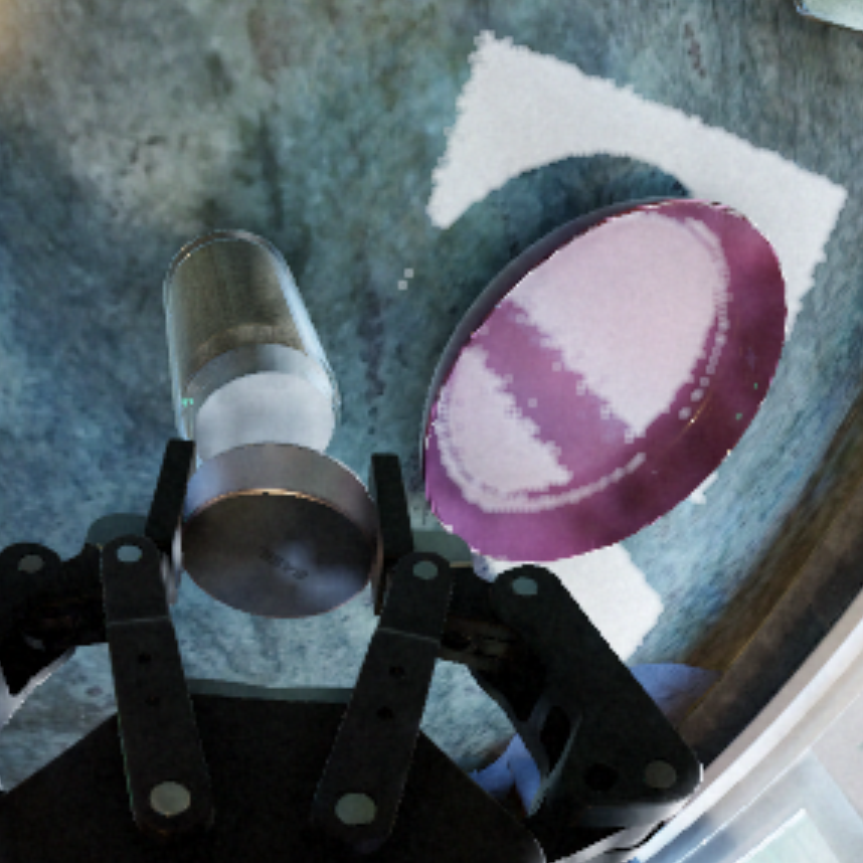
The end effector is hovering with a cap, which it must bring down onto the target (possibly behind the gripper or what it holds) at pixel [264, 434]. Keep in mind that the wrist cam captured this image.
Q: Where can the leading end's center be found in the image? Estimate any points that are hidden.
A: (278, 513)

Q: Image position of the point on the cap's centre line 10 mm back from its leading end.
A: (275, 544)

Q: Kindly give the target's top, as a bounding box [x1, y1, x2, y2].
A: [186, 369, 341, 491]

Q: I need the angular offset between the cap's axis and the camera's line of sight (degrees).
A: 44 degrees

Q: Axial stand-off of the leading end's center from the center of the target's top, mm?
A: 23.5 mm

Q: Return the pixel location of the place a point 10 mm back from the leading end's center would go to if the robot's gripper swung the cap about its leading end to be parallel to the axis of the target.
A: (287, 543)

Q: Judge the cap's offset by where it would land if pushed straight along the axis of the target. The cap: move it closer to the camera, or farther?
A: Closer

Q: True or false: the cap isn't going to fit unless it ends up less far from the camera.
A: True

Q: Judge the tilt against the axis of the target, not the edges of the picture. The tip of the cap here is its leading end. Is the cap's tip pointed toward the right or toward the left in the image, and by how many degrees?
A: Toward the right, 15°

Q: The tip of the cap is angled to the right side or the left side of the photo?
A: It is angled to the right side.

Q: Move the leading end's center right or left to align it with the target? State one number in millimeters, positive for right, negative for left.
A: 1.7

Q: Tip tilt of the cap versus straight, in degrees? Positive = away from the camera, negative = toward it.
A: +4°

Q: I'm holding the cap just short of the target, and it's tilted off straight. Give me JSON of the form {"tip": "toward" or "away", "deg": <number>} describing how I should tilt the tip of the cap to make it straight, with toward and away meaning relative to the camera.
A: {"tip": "toward", "deg": 4}
